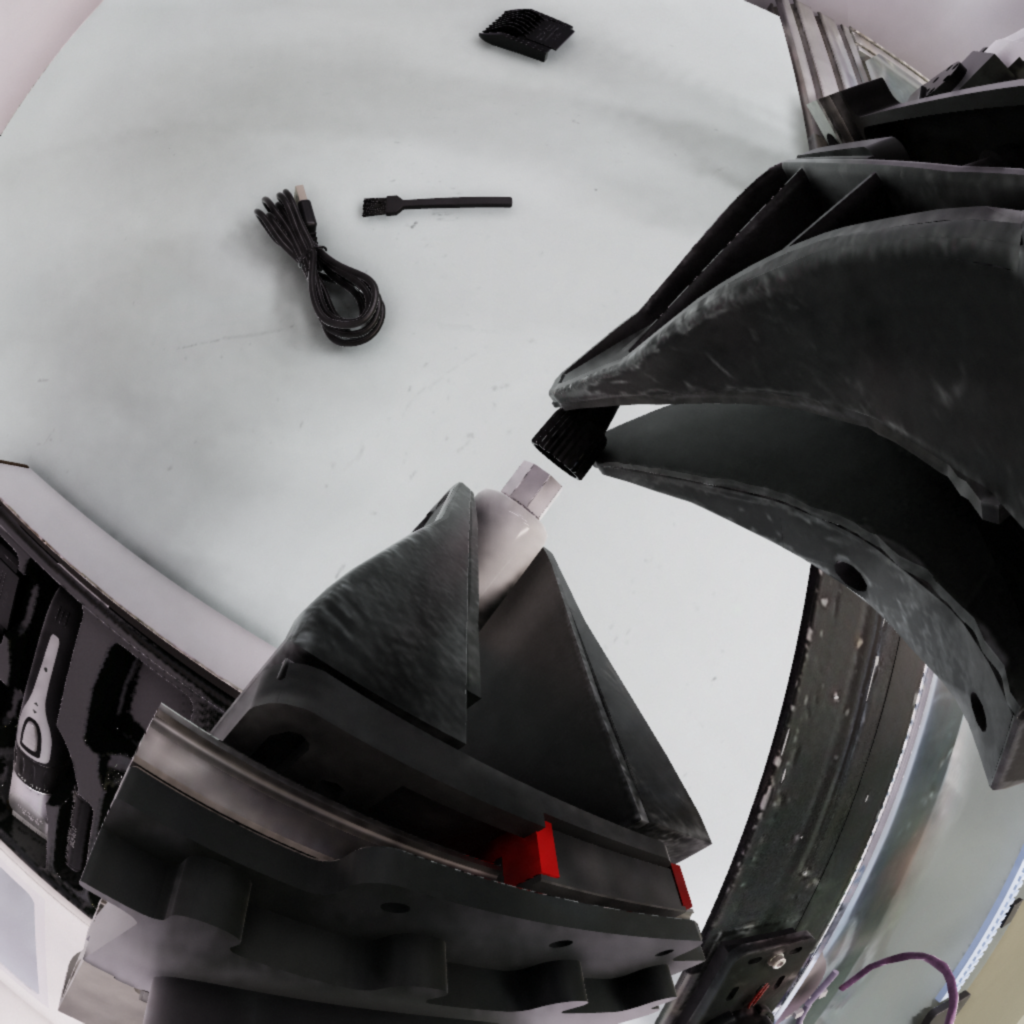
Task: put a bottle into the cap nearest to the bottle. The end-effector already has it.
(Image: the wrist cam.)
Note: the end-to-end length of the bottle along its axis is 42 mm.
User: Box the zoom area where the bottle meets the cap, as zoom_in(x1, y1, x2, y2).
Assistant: zoom_in(420, 390, 620, 590)
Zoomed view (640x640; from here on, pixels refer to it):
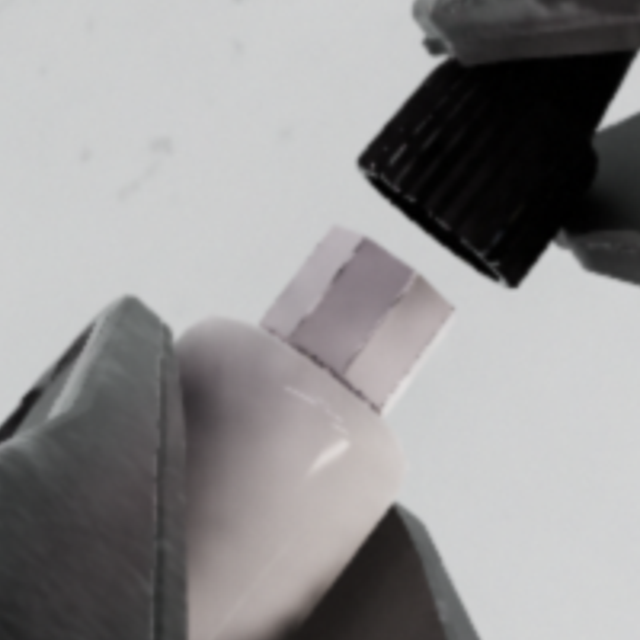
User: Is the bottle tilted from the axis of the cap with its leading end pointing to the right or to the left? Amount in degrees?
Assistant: 1.9 degrees left
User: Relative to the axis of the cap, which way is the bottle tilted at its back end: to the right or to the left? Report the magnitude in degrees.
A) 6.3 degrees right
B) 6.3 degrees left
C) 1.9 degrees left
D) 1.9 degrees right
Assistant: D
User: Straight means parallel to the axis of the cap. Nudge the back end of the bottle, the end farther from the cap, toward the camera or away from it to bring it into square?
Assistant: Away from it
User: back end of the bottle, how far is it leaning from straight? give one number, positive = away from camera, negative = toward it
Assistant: -7.2°
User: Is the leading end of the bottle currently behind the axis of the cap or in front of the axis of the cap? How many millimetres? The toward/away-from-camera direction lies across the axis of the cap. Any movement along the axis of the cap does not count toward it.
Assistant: Can't tell exactly from this view: somewhere between 7 mm in front and 4 mm behind. A closer look or another angle would help.
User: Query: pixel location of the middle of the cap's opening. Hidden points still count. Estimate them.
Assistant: (433, 228)
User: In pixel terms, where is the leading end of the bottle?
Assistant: (394, 273)
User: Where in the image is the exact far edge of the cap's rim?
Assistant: (428, 234)
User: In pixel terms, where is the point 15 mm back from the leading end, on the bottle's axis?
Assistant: (275, 433)
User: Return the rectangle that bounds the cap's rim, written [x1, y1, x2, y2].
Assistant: [366, 174, 500, 282]
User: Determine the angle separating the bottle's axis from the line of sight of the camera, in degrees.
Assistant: 79.4
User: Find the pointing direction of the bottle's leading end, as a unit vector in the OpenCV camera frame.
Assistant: [0.60, -0.80, 0.09]
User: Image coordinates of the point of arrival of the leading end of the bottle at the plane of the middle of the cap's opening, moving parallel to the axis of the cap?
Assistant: (435, 223)
